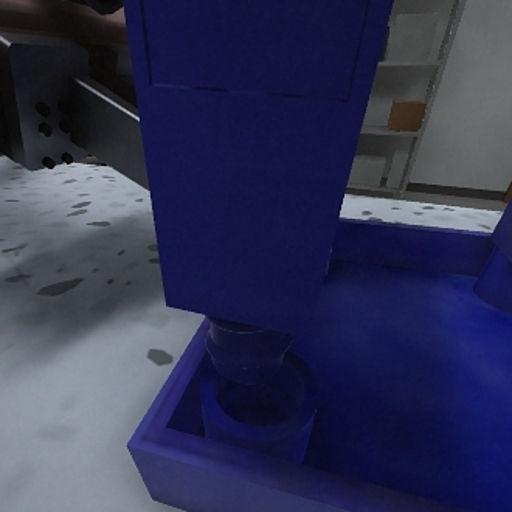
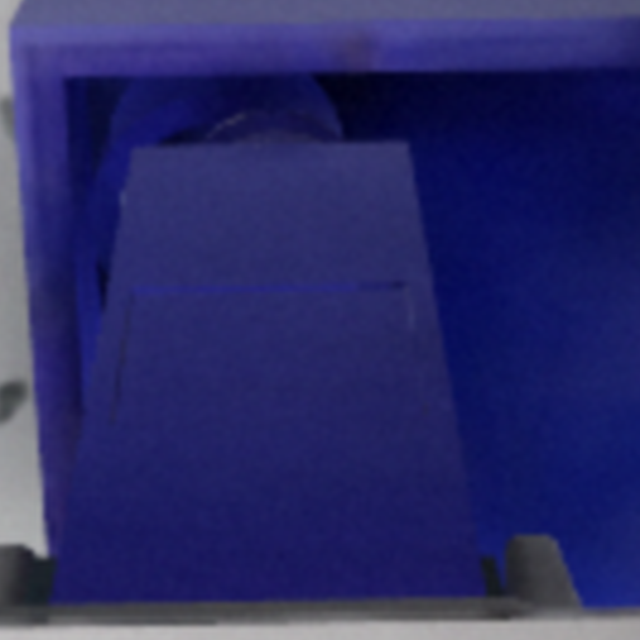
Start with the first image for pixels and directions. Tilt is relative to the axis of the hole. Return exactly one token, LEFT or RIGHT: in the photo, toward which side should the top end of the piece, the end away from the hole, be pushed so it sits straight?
LEFT
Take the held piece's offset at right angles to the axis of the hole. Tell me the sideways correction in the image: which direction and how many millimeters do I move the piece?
Right, 3.6 mm
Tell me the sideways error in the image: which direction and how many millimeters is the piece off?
Left, 3.6 mm
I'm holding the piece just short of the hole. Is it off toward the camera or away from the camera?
It's off away from the camera.
